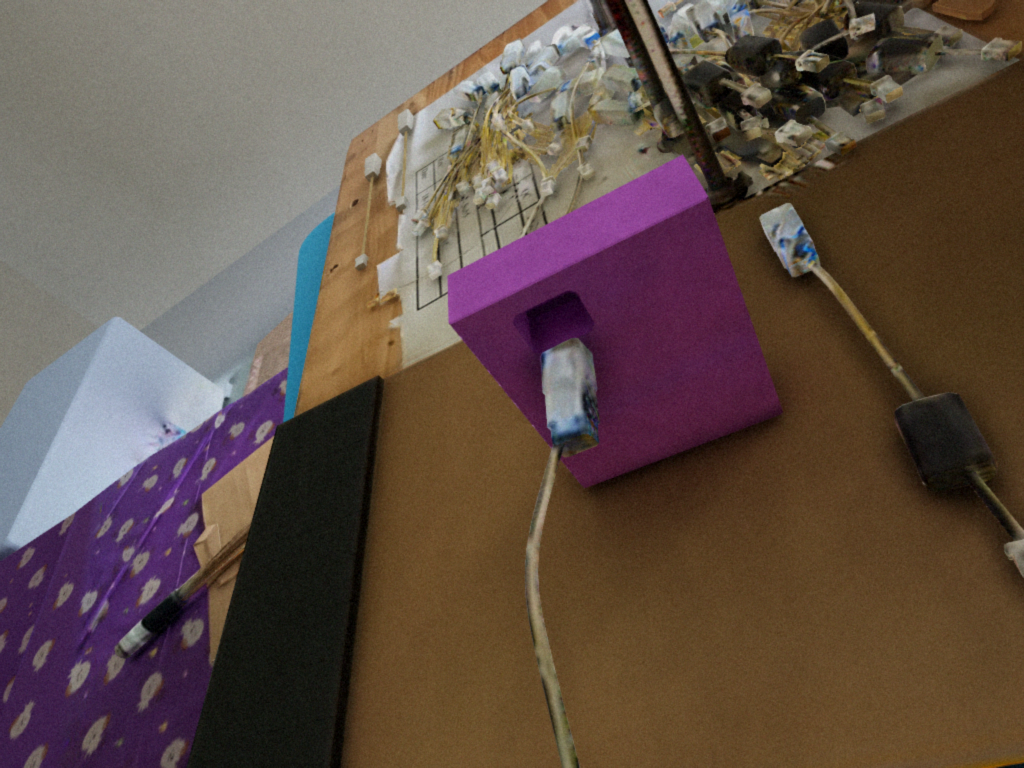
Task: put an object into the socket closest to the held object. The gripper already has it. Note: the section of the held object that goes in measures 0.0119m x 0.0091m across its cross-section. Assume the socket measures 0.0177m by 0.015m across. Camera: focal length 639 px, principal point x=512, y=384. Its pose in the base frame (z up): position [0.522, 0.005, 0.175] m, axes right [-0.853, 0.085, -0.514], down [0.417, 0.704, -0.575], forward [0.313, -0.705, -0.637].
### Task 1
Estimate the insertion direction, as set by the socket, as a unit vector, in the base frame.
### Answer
[0.00, -1.00, 0.00]
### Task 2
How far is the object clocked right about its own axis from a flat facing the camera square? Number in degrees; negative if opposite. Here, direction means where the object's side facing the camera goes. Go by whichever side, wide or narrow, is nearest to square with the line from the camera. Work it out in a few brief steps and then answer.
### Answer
Across its leading end, its midline runs from x=547, y=362 to x=584, y=343
Square to the camera, that would run from x=543, y=356 to x=587, y=349
So it's rolled about 27° left
Answer: -27
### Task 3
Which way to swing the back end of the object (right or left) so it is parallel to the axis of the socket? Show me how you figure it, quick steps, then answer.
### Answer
Leading end at x=565, y=352
50 mm back along its center line: x=589, y=524
If it were straight, that would be at x=600, y=515
The difference has a component of 12.6 px left
At about 4.84 px/mm, that's 12.6 / 4.84 = 2.6 mm
Its back end leans asin(2.6 / 50) = 3° that way, so its leading end points right
Answer: right
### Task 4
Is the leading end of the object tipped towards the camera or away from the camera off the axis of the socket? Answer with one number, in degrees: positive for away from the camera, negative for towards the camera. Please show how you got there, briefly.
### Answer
If it were straight, the object would be seen about 43° from end-on
It's seen about 46° from end-on
Its back end leans 46 - 43 = 3° away from the camera, so its leading end points towards the camera
Answer: -3
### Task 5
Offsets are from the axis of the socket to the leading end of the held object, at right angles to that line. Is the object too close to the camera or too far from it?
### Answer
Too far
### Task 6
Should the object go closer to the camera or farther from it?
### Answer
Closer
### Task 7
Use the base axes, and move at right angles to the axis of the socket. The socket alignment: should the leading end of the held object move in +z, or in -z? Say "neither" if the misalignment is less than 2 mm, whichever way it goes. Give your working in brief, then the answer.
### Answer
Move right ≈ -1.4 mm, along [-0.95, 0.00, -0.33]
Move away from the camera ≈ -9.5 mm, along [0.33, 0.00, -0.95]
z: -1.4 × -0.33 + -9.5 × -0.95 = 9.5 mm
Answer: +z
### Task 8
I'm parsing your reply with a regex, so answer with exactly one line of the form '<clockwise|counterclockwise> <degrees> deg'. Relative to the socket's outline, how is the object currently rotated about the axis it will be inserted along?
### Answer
counterclockwise 8 deg
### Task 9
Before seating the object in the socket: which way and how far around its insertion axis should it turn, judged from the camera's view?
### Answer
clockwise 8°
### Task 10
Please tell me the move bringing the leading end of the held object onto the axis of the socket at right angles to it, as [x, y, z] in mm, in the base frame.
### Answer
[-1.8, 0.0, 9.5]
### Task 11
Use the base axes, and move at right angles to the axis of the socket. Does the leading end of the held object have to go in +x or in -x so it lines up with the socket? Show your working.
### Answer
Move right ≈ -1.4 mm, along [-0.95, 0.00, -0.33]
Move away from the camera ≈ -9.5 mm, along [0.33, 0.00, -0.95]
x: -1.4 × -0.95 + -9.5 × 0.33 = -1.8 mm
Answer: -x
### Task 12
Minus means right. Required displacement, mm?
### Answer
1.4 mm
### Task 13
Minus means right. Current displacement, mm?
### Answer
-1.4 mm
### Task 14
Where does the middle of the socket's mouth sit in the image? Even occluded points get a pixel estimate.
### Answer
x=554, y=323
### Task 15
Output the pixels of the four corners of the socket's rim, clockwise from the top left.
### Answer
x=509, y=318, x=573, y=287, x=597, y=328, x=536, y=356
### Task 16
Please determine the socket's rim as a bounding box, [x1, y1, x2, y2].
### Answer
[509, 287, 597, 356]
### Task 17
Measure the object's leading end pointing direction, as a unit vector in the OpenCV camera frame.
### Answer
[-0.04, -0.75, 0.66]
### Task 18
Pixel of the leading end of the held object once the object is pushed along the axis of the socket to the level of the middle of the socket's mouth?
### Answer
x=565, y=349
